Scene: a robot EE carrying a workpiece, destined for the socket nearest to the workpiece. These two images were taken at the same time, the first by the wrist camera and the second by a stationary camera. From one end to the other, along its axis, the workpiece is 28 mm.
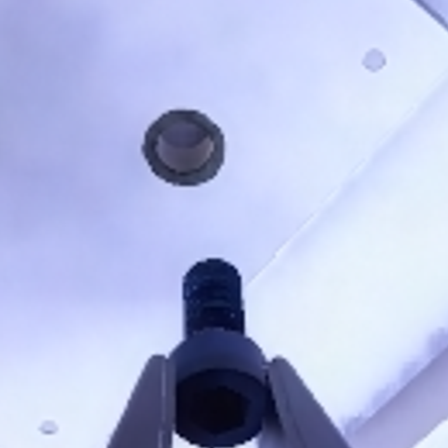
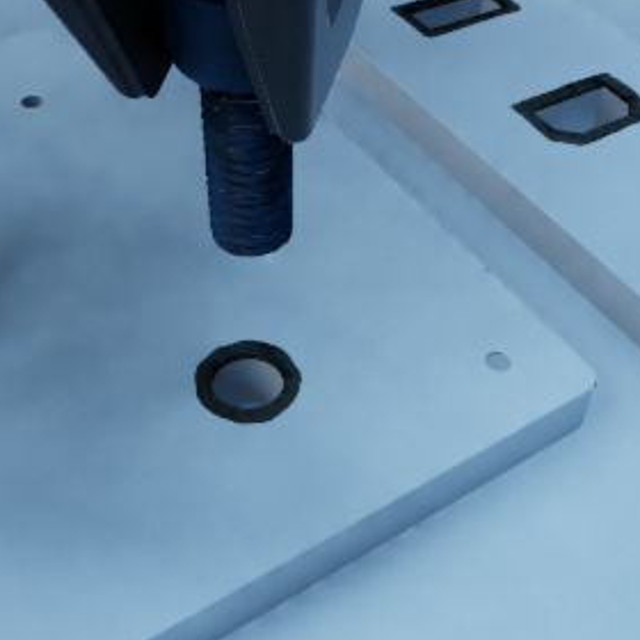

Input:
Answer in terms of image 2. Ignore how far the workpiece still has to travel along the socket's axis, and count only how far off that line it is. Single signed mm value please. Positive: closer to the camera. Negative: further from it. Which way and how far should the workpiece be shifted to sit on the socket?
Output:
-6.5

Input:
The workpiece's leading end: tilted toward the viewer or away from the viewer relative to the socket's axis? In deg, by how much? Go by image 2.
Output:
Away, 1°
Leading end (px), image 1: (212, 281)
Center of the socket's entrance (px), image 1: (184, 148)
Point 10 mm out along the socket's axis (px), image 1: (185, 176)
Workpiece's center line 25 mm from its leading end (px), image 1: (218, 394)
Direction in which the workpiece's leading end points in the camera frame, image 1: [-0.05, -0.59, 0.81]
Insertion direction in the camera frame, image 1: [-0.05, -0.57, 0.82]
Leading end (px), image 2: (252, 229)
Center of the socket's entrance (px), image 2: (247, 380)
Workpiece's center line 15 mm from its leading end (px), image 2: (247, 102)
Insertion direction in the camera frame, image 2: [-0.11, 0.69, 0.72]
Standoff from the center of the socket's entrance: 3.09 cm
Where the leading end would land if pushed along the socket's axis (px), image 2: (256, 421)
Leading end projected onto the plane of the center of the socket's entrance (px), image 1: (206, 180)
